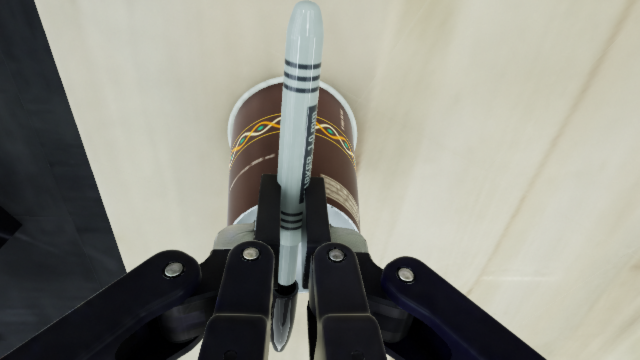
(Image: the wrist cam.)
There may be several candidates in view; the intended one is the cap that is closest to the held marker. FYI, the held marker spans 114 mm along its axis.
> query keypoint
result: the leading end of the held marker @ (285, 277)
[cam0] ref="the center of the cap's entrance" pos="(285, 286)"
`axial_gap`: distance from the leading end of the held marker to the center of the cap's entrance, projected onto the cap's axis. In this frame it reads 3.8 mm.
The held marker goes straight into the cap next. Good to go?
Not yet. Shift the held marker 1.9 mm toward the viewer. Then slide it straight in.
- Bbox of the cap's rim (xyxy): [273, 277, 296, 295]
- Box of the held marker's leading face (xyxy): [276, 269, 295, 285]
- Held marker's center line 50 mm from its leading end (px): (292, 190)
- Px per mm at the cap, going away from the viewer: 1.8
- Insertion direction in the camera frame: [-0.12, 0.82, 0.56]
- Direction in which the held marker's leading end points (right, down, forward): [-0.11, 0.82, 0.56]
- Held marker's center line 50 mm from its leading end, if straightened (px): (294, 189)
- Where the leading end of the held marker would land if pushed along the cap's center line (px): (285, 282)
